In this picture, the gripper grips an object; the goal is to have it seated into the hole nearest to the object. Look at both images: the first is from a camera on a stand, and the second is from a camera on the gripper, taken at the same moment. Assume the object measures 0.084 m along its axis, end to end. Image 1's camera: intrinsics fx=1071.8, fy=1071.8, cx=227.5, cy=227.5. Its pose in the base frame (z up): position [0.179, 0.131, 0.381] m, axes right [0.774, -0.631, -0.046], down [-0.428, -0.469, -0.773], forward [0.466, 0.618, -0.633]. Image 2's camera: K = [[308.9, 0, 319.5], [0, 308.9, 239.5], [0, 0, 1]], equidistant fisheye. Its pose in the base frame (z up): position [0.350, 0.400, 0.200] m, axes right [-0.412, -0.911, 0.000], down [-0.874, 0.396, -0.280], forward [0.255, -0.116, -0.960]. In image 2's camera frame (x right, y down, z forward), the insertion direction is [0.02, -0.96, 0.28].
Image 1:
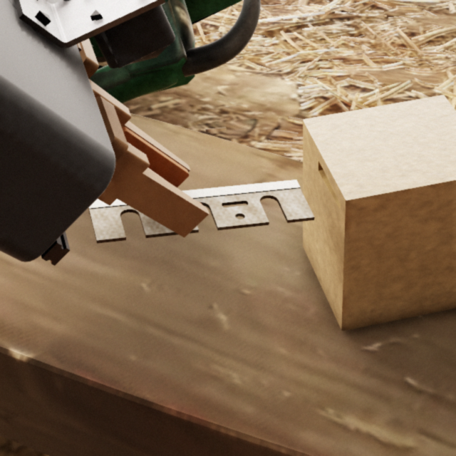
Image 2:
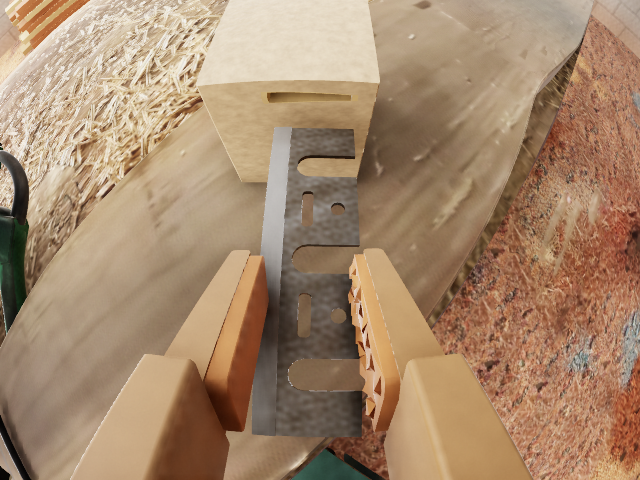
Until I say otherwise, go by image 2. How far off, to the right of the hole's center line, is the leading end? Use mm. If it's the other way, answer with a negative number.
2
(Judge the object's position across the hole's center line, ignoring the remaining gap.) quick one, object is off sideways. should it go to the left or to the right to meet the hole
to the left
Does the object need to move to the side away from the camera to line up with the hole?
No
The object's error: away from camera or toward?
Away from the camera.
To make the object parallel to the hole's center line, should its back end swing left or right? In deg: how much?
0°
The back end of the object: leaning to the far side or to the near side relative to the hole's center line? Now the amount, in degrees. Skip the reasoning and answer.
6° to the near side
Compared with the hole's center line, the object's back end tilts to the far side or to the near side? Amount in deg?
6° to the near side
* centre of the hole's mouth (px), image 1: [328, 184]
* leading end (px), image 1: [305, 200]
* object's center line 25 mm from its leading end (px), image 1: [243, 206]
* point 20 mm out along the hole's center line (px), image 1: [279, 193]
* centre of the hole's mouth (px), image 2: [309, 97]
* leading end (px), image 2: [313, 129]
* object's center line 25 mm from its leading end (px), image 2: [311, 198]
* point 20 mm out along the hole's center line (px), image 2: [306, 148]
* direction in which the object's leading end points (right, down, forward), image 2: [0.01, -0.92, 0.38]
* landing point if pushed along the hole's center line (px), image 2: [314, 105]
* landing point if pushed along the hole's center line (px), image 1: [329, 195]
